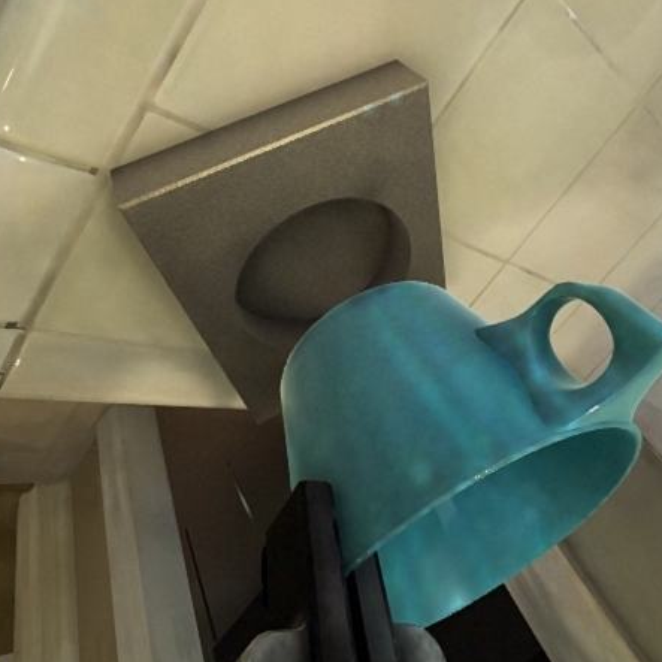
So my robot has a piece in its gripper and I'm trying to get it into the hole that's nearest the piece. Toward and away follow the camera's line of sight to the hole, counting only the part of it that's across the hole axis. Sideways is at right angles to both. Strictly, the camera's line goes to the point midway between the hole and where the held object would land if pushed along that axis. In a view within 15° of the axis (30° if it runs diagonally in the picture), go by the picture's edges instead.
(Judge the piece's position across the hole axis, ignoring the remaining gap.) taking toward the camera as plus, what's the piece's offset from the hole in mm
+4.8 mm
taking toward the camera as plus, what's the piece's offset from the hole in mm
+4.8 mm
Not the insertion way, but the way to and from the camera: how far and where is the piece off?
4.8 mm too close to the camera
